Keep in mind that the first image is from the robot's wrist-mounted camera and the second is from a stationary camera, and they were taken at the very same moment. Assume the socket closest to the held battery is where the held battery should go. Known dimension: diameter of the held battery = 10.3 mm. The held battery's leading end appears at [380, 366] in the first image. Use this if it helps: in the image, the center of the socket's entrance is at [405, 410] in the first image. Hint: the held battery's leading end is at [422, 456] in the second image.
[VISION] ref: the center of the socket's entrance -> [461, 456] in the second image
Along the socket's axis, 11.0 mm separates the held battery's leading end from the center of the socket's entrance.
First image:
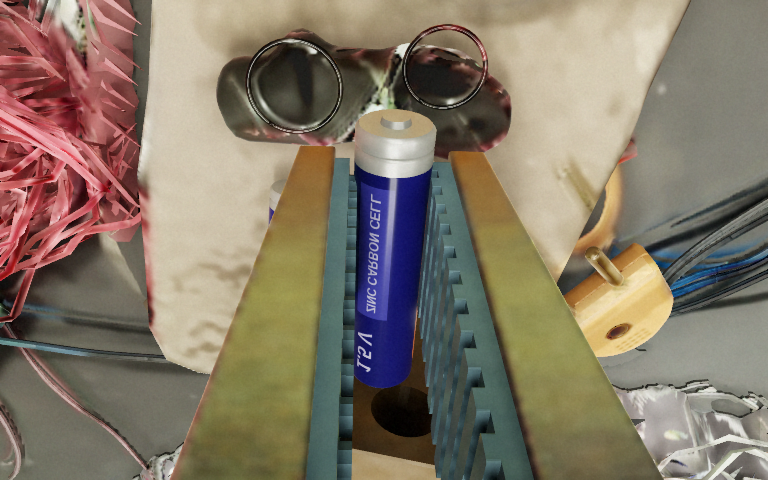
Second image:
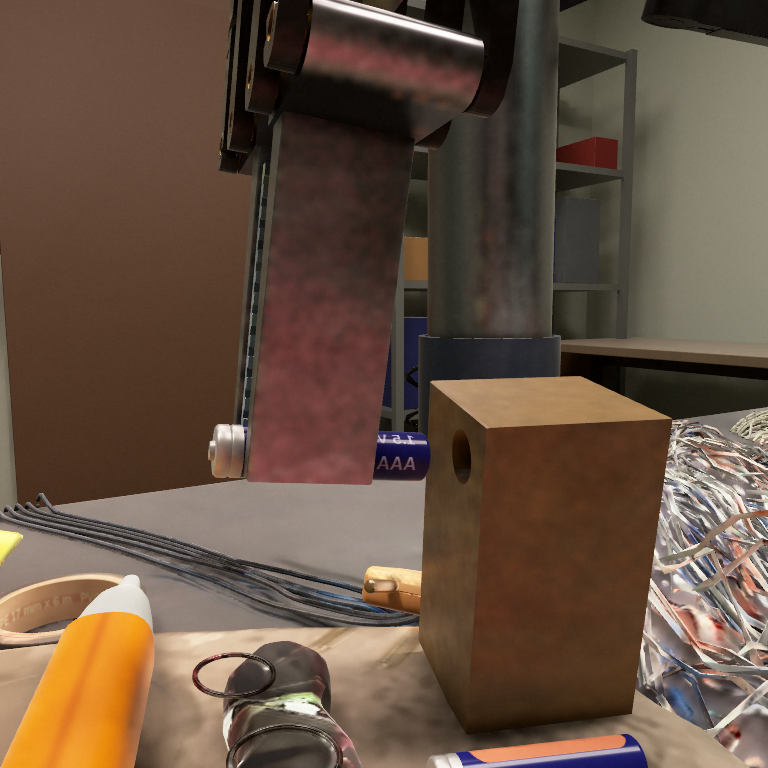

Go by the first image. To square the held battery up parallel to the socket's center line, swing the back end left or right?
right
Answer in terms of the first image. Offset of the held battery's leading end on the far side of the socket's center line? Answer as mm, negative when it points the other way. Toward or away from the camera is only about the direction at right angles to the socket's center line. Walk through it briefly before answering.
The first image: leading end at [380, 366], socket at [405, 410]
The second image: leading end at [422, 456], socket at [461, 456]
Let g be the gap along the axis, d the offset away from the first image's camera, and s the offset to the right in the first image
s ≈ -5.7 mm
In the first image it looks 5.9 mm out along the axis: 0.73 g + 0.69 d + 0.02 s = 5.9
In the second image it looks -0.4 mm across the axis (down is positive): 0.92 d - 0.39 s = -0.4
Solving: g = 10.9 mm, d = -2.9 mm
Final answer: -2.9
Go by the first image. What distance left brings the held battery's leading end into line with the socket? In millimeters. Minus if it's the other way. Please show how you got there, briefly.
Leading end at [380, 366], socket at [405, 410]
Gap along the axis ≈ 11.0 mm
Pushed straight in, it lands at [372, 414]
Its miss has a component of 31.8 px left
Scale that way ≈ 5.61 px/mm
Offset = 31.8 / 5.61 = 5.7 mm
Final answer: -5.7
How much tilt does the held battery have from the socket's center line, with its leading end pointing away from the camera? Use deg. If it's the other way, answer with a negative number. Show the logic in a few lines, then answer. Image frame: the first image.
If it were straight, the held battery would be seen about 50° from end-on
It's seen about 43° from end-on
Its back end leans 50 - 43 = 7° toward the camera, so its leading end points away from the camera
Final answer: +7
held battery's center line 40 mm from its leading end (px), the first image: [394, 148]
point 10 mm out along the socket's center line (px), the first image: [414, 367]
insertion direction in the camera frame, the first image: [-0.14, 0.87, 0.47]
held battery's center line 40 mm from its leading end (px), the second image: [232, 451]
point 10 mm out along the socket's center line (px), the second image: [418, 459]
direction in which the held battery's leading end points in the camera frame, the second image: [0.94, 0.06, 0.33]
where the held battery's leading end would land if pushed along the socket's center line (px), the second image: [470, 453]
